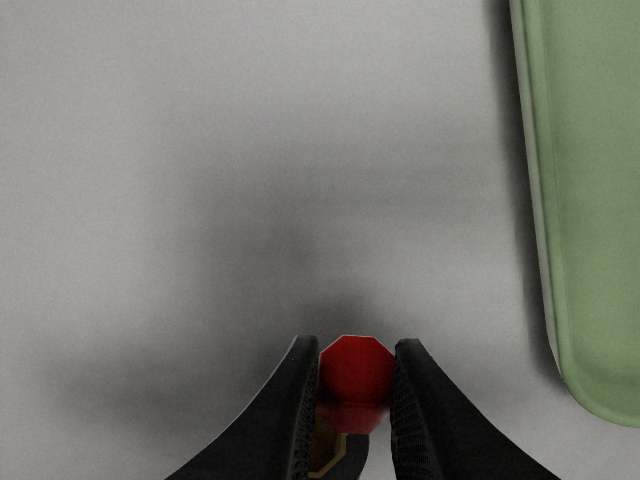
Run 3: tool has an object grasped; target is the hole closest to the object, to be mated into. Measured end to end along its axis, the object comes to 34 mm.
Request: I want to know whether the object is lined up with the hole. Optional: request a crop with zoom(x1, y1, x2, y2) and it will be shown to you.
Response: zoom(230, 200, 510, 480)
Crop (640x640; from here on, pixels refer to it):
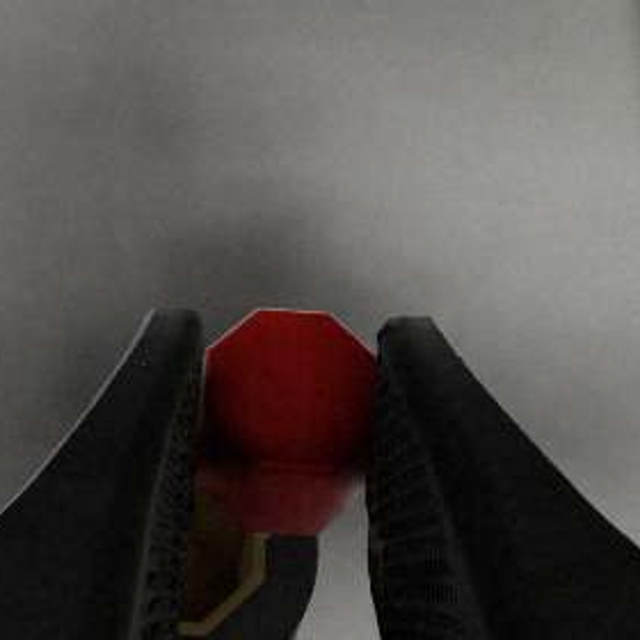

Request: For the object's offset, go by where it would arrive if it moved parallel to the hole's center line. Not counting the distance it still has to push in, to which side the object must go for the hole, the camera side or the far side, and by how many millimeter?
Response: To the far side, 3 mm.

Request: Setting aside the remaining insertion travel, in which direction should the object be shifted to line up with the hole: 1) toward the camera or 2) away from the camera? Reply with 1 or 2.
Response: 2
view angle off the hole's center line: 22 deg
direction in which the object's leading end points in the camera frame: [-0.05, 0.67, 0.74]
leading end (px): [262, 530]
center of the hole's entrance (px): [170, 533]
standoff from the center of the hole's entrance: 15 mm

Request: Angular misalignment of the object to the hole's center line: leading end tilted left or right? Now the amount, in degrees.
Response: 1 deg right
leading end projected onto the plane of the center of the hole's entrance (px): [249, 577]

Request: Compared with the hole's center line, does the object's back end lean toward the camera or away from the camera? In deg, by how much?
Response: 1 deg toward
